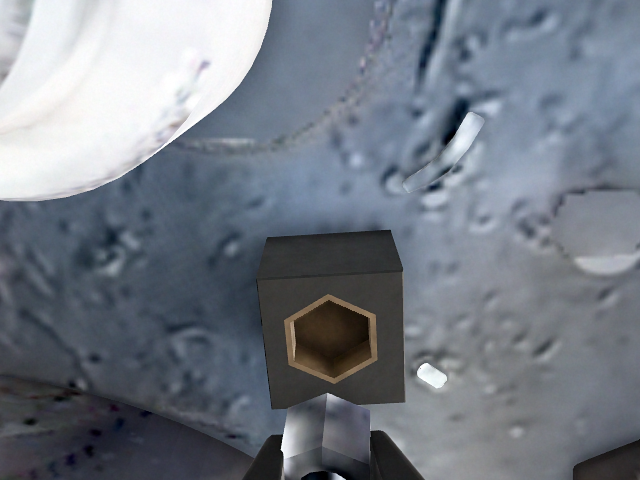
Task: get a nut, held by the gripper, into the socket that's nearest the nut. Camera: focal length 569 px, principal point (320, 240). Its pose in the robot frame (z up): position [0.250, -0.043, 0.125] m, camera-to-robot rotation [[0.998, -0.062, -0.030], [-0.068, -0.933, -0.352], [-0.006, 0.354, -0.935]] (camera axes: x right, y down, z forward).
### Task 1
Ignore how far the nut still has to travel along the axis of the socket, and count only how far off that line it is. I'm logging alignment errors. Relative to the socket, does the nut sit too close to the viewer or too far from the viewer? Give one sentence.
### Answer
It sits too far from the viewer.
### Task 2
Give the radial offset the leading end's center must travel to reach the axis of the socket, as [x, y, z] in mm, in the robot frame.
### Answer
[1.0, 7.9, 0.0]
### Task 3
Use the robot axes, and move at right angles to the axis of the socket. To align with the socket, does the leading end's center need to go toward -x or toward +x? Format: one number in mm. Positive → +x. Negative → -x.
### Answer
1.0
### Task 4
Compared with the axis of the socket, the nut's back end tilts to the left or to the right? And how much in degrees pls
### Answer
5 deg left
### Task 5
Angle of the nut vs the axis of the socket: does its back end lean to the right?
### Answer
no
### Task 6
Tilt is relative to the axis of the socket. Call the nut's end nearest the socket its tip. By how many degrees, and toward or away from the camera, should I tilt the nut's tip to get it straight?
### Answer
13 degrees, away from the camera.
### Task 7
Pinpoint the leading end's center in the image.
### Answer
(329, 424)
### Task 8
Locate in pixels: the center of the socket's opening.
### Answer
(331, 340)
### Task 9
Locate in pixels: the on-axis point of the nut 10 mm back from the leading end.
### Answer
(325, 473)
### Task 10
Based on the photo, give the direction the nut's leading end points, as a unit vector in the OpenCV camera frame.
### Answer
[0.09, -0.55, 0.83]
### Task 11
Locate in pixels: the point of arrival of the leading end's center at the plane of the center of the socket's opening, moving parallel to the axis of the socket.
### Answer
(329, 373)
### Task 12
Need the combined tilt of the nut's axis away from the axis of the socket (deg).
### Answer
14
